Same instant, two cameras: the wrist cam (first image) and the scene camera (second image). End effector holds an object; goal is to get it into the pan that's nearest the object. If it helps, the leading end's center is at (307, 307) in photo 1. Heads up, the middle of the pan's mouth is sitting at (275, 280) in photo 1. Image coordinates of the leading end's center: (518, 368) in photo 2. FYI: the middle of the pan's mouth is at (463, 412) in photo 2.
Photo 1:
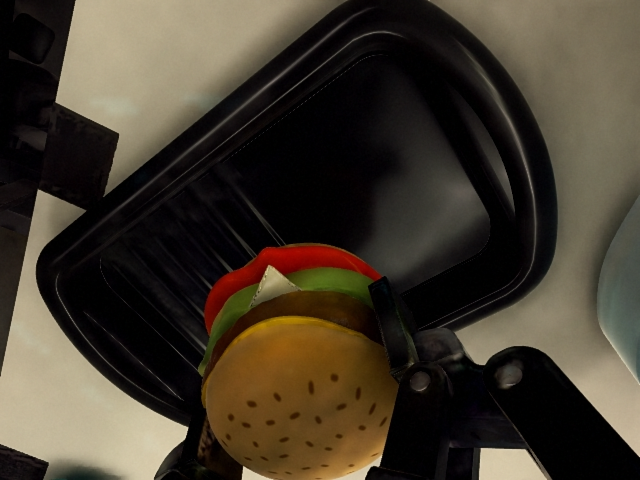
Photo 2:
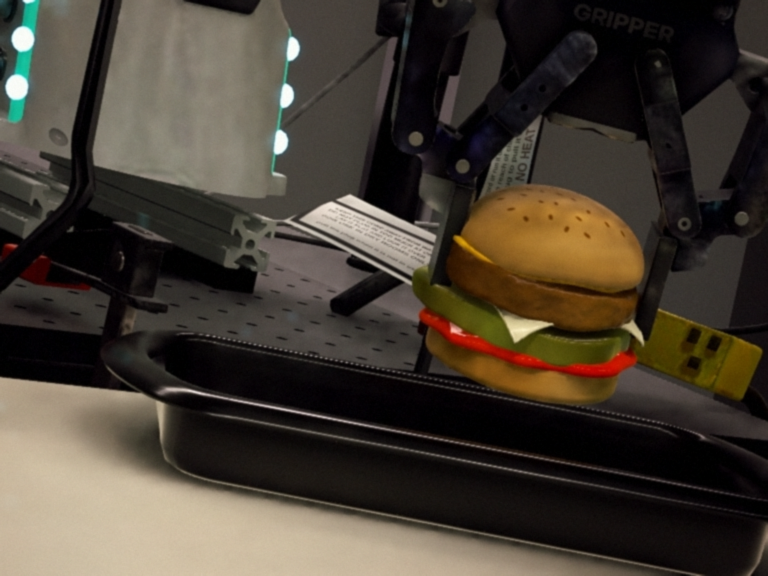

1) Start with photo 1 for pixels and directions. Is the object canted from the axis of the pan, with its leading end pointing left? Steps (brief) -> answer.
Leading end at (307, 307)
50 mm back along its center line: (311, 416)
If it were straight, that would be at (292, 401)
The difference has a component of 23.2 px right
At about 3.17 px/mm, that's 23.2 / 3.17 = 7.3 mm
Its tail end leans asin(7.3 / 50) = 8° that way, so its leading end points left
Answer: yes

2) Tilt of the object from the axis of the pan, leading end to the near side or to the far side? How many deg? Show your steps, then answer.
Leading end at (307, 307)
50 mm back along its center line: (311, 416)
If it were straight, that would be at (292, 401)
The difference has a component of 12.7 px to the far side
At about 2.28 px/mm, that's 12.7 / 2.28 = 5.6 mm
Its tail end leans asin(5.6 / 50) = 6° that way, so its leading end points to the near side
Answer: near side, 6 degrees

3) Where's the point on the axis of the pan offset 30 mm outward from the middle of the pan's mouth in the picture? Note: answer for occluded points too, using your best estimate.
(263, 317)

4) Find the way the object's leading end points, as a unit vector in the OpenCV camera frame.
[-0.05, -0.54, 0.84]

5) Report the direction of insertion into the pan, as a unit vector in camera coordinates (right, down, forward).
[0.06, -0.41, 0.91]

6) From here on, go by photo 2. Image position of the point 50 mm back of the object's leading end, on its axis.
(555, 235)

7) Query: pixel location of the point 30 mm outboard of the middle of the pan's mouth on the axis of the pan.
(481, 330)

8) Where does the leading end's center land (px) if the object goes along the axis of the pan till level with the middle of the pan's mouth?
(505, 425)

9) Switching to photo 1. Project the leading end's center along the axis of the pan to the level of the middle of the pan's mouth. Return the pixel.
(311, 283)
